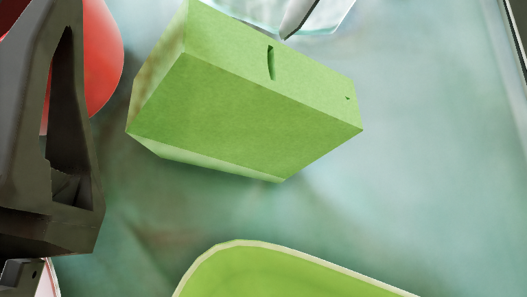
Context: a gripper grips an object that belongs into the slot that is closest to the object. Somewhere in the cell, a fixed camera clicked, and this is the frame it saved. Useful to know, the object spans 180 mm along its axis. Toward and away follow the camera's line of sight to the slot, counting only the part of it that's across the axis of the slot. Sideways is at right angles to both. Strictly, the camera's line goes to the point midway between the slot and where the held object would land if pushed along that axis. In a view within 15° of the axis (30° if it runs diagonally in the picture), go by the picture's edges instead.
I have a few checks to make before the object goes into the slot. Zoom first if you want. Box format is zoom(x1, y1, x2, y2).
zoom(210, 0, 310, 100)
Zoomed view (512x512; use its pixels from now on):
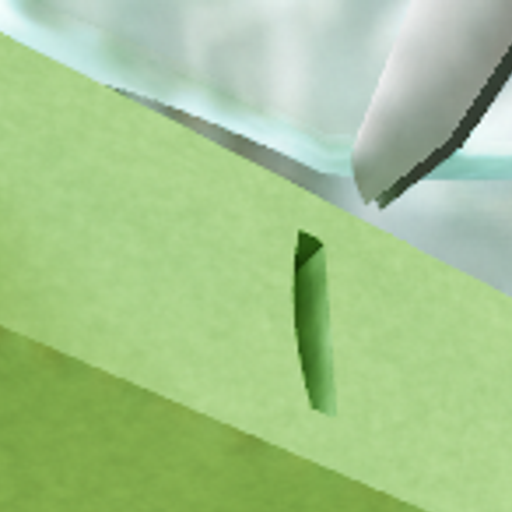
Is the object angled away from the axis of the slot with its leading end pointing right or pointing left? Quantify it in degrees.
right, 9.2°
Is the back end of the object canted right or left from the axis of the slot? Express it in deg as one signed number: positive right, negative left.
-9.2
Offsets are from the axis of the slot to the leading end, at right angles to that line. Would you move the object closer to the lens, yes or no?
No
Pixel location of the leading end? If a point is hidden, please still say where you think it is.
(363, 173)
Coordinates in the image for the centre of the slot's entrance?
(312, 319)
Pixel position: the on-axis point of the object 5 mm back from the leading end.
(404, 109)
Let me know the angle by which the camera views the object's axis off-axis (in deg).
57.9°
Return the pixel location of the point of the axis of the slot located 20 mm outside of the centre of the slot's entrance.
(510, 120)
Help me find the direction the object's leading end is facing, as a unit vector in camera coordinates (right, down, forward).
[-0.44, 0.52, 0.73]
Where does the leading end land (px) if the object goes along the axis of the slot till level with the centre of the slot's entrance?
(236, 308)
